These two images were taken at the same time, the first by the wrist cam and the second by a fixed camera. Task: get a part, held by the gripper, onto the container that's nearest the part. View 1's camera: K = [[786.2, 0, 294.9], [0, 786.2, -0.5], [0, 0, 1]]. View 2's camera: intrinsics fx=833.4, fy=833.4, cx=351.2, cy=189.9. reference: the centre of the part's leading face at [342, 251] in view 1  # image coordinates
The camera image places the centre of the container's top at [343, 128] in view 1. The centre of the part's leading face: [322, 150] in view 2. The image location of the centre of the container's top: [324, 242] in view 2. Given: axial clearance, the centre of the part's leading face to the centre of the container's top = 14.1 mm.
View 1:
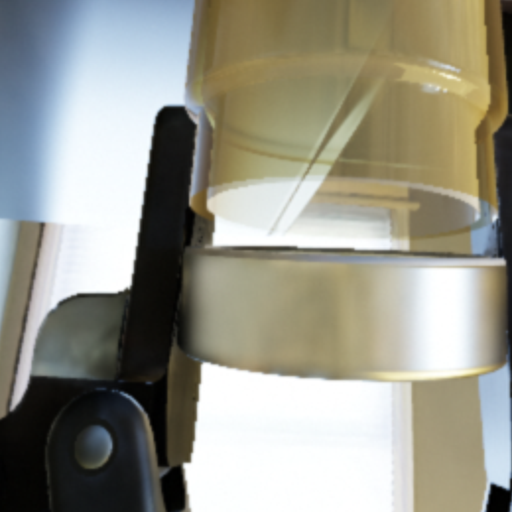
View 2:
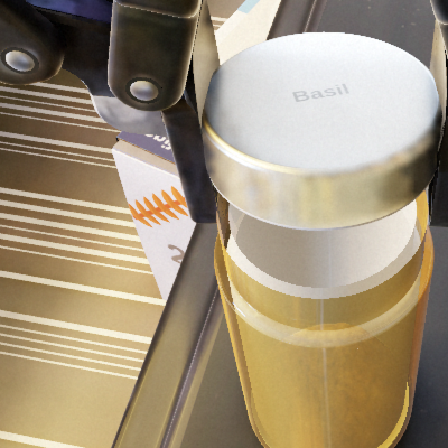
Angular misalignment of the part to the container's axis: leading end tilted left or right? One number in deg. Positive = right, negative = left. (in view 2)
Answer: 0

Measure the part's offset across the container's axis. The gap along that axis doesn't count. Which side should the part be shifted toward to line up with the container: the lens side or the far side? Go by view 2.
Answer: the lens side

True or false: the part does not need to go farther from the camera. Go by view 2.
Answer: True

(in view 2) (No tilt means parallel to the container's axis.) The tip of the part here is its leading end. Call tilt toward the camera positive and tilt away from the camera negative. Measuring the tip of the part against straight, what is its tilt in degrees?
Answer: +10°

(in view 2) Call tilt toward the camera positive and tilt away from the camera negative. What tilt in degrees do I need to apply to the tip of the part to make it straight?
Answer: -10°

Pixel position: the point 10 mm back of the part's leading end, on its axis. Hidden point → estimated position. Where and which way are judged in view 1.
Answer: [341, 327]

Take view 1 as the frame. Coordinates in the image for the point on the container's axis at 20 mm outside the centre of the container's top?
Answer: [340, 285]

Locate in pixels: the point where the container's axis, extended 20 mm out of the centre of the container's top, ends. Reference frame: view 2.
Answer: [321, 177]

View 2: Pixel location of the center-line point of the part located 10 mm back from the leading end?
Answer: [321, 107]

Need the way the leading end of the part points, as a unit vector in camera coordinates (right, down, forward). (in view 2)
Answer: [0.00, 0.75, 0.67]

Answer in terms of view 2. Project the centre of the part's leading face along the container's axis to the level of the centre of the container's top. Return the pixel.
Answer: [324, 195]

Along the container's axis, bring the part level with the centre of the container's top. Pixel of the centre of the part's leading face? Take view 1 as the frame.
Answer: [344, 151]

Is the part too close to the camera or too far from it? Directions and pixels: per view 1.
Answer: Too far

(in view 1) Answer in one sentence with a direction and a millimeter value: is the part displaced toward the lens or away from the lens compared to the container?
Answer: It is displaced 11 mm away from the lens.
